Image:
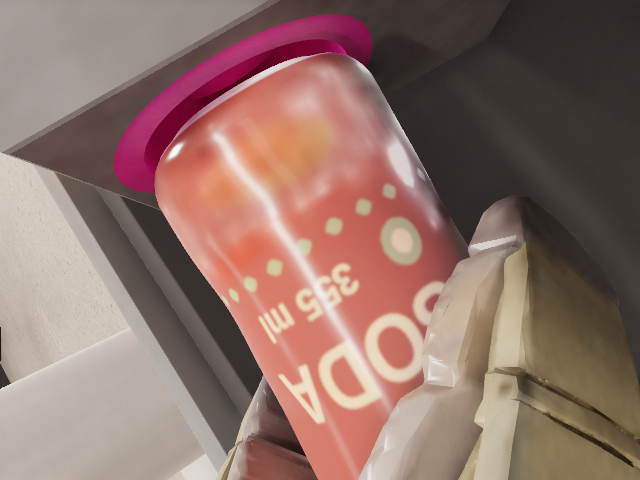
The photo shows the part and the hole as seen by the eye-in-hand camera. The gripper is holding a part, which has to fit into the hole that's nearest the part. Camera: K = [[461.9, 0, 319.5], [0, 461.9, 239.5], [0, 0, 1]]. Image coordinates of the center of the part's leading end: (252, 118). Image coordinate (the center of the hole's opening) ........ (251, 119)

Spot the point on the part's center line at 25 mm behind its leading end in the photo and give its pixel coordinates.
(298, 195)

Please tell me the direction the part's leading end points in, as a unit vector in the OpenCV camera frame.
[-0.52, -0.85, 0.08]

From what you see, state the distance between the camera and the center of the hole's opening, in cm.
14.3 cm

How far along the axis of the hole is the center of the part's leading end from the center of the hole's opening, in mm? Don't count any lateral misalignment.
4 mm

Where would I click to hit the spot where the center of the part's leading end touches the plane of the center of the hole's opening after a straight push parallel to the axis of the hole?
(245, 105)

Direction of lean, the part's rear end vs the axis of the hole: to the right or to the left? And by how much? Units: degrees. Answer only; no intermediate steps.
1 deg right

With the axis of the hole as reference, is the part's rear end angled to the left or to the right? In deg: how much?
1 deg right

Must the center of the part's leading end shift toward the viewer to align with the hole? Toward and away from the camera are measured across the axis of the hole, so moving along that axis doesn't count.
no

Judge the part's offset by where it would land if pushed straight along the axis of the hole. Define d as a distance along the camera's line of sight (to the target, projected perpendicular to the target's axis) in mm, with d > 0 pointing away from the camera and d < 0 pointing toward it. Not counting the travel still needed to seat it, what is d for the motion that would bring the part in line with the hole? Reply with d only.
11
